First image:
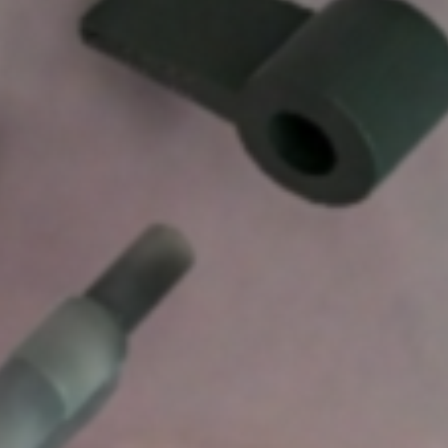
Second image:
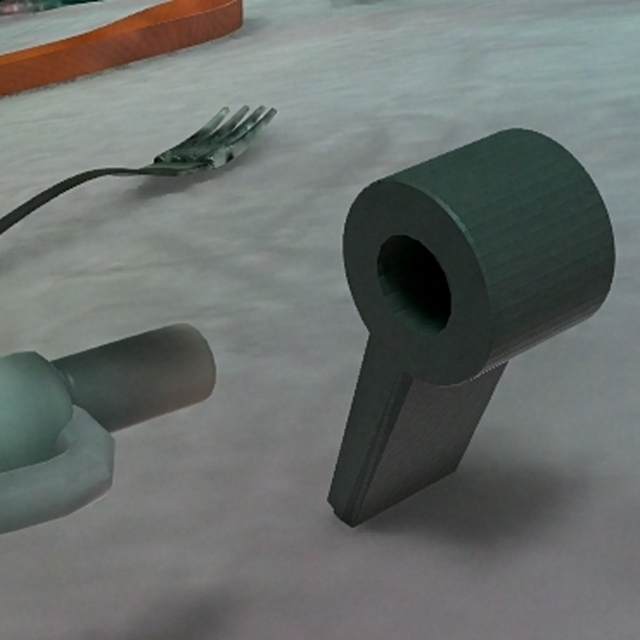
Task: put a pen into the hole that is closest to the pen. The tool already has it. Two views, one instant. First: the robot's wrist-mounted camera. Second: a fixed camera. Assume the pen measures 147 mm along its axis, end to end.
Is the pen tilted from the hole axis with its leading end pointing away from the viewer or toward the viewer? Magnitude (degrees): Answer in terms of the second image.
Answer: 2° away

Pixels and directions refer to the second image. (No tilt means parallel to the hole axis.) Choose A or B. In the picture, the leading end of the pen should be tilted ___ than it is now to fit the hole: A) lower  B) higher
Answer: B

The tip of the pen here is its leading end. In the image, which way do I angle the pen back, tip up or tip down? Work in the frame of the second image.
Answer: Tip up

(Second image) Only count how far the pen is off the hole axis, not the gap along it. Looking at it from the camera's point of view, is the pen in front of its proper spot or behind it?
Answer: behind
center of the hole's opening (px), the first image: (300, 144)
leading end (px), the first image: (172, 242)
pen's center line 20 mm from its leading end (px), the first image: (101, 322)
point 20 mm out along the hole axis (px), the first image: (229, 216)
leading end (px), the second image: (198, 359)
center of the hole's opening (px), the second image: (413, 285)
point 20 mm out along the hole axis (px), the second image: (300, 337)
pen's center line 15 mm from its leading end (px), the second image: (98, 394)
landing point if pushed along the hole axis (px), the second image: (387, 274)
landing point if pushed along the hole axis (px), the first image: (292, 121)
